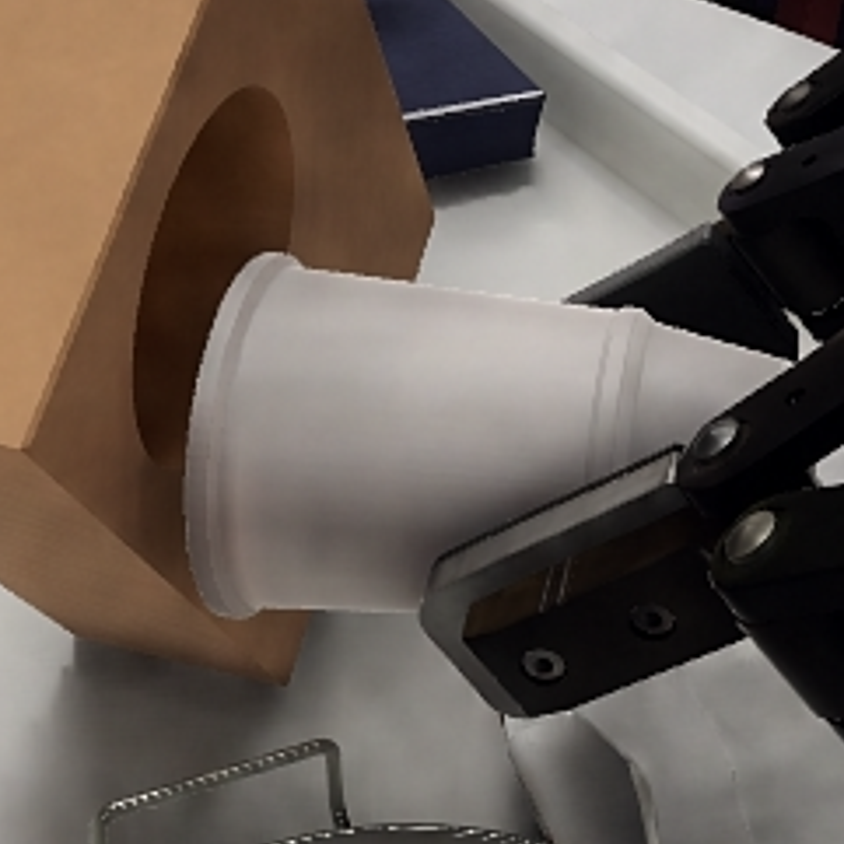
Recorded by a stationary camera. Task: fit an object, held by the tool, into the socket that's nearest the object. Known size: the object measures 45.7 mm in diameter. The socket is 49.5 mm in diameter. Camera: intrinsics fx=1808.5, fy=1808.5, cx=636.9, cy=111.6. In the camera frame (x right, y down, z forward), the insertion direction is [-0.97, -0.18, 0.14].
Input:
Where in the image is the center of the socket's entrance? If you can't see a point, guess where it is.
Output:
(220, 276)
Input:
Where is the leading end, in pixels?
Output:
(249, 431)
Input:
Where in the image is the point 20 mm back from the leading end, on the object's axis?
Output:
(402, 445)
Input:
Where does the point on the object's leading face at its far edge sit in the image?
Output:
(300, 436)
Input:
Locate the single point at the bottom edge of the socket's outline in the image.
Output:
(171, 470)
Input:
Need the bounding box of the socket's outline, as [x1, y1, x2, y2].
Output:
[132, 85, 293, 470]
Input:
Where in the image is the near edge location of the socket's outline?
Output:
(149, 252)
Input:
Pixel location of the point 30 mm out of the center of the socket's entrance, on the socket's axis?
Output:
(446, 324)
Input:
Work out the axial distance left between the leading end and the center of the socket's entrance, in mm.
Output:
7
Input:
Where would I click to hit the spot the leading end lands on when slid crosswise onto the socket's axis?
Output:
(272, 287)
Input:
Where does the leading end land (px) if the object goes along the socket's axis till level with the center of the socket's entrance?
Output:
(198, 420)
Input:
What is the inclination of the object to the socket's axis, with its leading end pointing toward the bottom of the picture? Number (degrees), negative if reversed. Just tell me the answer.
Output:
+7.2
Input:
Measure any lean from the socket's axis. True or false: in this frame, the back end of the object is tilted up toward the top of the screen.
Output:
True
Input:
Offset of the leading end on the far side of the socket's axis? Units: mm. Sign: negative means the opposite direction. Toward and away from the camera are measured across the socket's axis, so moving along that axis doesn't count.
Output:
+5
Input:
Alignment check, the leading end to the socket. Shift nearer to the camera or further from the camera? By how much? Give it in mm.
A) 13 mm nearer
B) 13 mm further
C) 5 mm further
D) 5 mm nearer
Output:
D
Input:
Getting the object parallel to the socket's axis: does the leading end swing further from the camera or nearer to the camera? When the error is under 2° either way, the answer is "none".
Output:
none
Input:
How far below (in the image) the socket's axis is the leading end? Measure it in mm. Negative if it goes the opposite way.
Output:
+18
